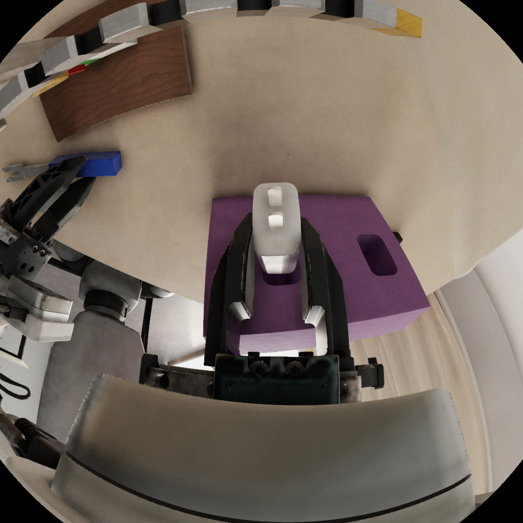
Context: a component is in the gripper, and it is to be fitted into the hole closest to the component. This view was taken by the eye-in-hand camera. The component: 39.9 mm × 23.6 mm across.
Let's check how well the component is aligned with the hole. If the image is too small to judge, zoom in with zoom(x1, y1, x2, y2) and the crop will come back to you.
zoom(180, 120, 380, 320)
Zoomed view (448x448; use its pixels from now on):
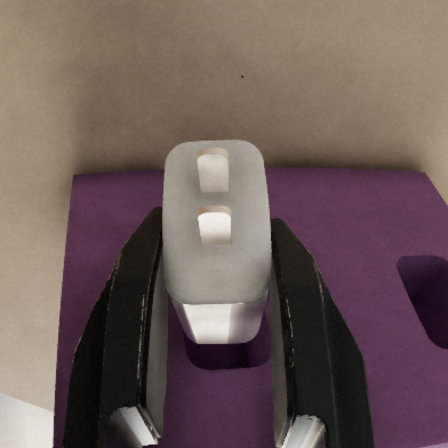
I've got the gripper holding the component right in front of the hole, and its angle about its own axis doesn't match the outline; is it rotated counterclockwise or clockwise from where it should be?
It's rotated 6° clockwise from where it should be.
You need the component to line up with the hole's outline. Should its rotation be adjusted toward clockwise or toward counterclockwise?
It should be adjusted toward counterclockwise.
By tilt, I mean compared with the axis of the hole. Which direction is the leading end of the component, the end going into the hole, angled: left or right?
right
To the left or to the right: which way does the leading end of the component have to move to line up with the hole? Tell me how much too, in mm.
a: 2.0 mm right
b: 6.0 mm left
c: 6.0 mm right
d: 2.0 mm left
a
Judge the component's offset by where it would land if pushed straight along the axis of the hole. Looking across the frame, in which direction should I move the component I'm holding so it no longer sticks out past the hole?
To the right.
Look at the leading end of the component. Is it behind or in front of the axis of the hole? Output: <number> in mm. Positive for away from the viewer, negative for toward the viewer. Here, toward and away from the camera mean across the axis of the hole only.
3.5
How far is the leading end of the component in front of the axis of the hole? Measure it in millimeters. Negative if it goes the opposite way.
-3.5
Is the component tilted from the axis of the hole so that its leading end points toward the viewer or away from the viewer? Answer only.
Away
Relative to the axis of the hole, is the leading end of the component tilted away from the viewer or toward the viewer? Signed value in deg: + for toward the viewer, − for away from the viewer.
-25
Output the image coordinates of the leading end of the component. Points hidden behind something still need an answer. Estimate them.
(220, 279)
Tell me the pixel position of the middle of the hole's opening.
(222, 310)
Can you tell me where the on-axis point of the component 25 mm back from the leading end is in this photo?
(218, 248)
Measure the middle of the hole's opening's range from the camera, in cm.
15.8 cm
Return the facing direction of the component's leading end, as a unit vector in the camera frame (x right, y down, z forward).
[0.09, 0.24, 0.97]
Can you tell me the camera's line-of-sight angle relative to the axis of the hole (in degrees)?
39
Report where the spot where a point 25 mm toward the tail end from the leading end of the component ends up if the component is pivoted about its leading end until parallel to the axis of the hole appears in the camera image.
(227, 215)
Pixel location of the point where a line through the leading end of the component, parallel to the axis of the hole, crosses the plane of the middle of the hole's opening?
(217, 301)
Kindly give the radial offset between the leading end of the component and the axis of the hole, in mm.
4.1
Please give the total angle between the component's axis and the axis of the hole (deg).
25
